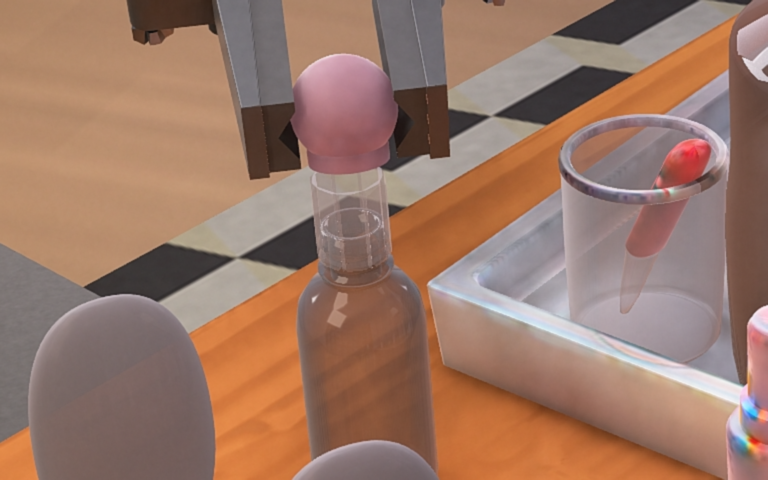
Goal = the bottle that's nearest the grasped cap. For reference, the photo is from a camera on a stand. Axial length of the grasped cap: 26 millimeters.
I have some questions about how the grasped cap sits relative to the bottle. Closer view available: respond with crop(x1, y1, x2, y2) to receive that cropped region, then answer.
crop(210, 10, 440, 240)
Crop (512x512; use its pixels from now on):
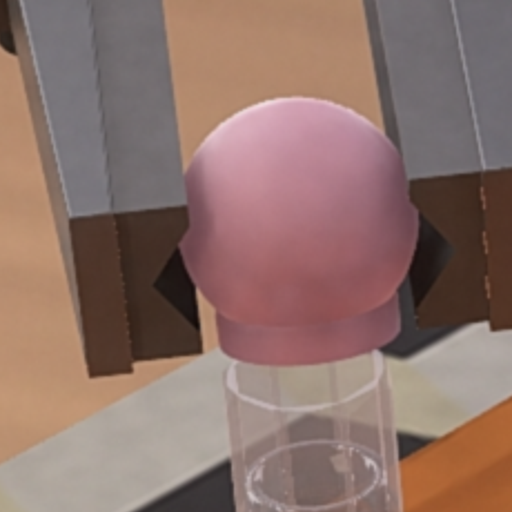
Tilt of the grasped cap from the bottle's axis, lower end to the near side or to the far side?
near side
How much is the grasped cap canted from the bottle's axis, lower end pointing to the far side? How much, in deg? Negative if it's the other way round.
-10
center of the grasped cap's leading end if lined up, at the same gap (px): (302, 338)
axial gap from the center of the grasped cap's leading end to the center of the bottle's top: 0.0040 m
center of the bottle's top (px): (306, 371)
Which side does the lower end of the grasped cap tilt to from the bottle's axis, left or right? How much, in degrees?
1° right
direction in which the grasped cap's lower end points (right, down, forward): [0.10, 0.93, 0.36]
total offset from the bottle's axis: 0.0008 m
